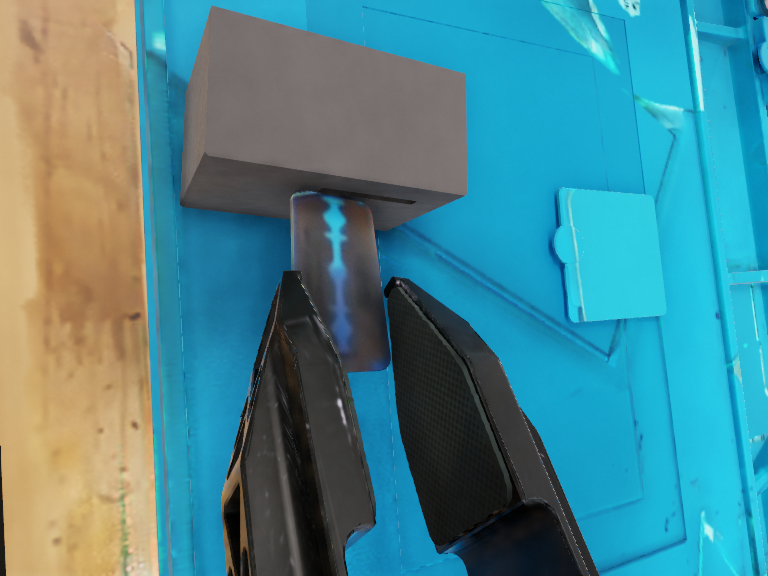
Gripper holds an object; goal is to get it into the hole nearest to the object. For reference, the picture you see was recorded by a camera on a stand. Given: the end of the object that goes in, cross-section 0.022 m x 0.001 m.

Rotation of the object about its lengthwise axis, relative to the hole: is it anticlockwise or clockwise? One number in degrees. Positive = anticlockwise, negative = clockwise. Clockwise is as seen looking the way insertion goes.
-8
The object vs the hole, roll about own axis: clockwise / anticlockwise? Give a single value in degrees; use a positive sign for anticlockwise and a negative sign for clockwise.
-8
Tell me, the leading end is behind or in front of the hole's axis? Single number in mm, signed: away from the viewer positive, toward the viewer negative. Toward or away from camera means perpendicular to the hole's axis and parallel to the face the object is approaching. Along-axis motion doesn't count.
-3
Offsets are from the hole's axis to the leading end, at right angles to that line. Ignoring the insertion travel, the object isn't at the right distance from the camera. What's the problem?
It's too close to the camera.
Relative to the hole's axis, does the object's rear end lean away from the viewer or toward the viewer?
Toward
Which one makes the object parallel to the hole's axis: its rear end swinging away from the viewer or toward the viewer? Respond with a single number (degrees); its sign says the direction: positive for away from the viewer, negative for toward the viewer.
12
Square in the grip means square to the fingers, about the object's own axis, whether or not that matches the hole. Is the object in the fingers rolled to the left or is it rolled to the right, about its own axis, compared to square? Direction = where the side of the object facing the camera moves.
Right
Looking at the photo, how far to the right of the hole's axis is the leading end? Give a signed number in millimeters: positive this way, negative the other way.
-8
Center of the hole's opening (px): [369, 196]
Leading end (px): [332, 196]
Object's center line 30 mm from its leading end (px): [340, 323]
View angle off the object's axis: 62 degrees
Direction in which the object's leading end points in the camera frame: [-0.09, -0.94, 0.32]
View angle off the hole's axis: 74 degrees
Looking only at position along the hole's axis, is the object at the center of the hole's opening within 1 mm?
Yes
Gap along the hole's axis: 1 mm
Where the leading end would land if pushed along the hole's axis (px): [332, 191]
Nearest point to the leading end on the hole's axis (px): [369, 200]
